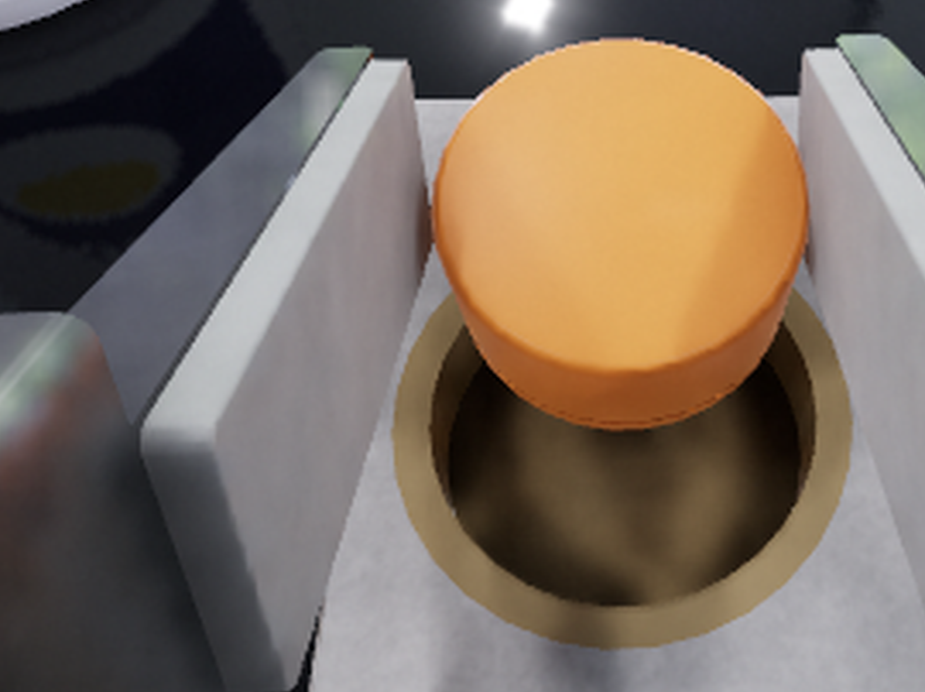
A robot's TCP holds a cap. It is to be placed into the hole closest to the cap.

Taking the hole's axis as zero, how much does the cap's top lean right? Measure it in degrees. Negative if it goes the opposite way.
0
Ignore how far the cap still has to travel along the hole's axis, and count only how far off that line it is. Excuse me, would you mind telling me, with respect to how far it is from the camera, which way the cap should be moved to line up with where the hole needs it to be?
Nearer the camera
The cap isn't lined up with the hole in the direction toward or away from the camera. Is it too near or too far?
Too far
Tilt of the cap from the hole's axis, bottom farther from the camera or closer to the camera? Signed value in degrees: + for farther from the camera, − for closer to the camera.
8
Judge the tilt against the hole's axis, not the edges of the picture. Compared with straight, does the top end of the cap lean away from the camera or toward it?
toward
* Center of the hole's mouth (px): (625, 407)
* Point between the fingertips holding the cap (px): (611, 146)
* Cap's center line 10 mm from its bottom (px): (623, 228)
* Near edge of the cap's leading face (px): (627, 431)
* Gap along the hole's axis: 4.6 mm
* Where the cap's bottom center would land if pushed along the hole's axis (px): (625, 293)
